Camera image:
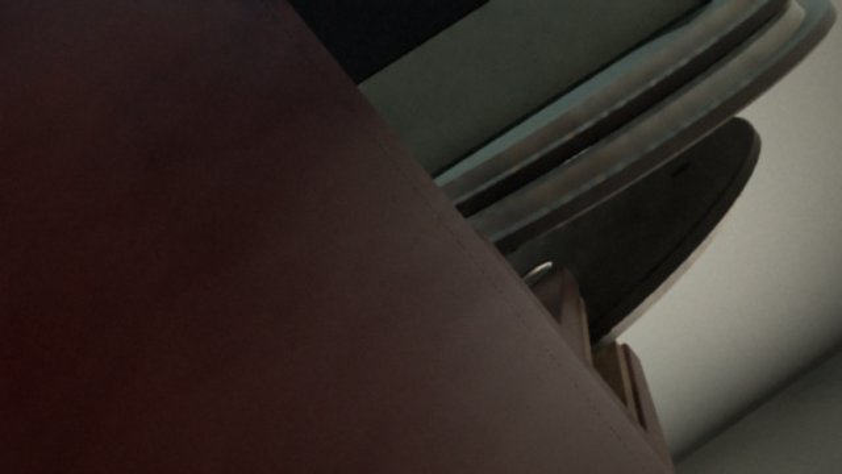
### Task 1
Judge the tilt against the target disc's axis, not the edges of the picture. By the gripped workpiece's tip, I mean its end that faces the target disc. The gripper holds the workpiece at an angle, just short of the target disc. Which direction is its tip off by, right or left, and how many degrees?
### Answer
Left, 7.1 degrees
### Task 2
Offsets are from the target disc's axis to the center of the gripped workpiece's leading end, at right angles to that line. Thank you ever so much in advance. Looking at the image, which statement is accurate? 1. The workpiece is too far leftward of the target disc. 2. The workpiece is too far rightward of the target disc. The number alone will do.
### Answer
1
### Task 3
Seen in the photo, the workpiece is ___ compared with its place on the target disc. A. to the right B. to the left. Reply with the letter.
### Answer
B
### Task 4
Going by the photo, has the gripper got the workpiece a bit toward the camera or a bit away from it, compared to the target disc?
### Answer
A bit away from the camera, 5 mm.
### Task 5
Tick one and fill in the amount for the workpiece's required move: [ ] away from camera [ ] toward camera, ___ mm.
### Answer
Toward camera, 5 mm
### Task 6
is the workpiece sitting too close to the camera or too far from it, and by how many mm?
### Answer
too far from the camera, 5 mm
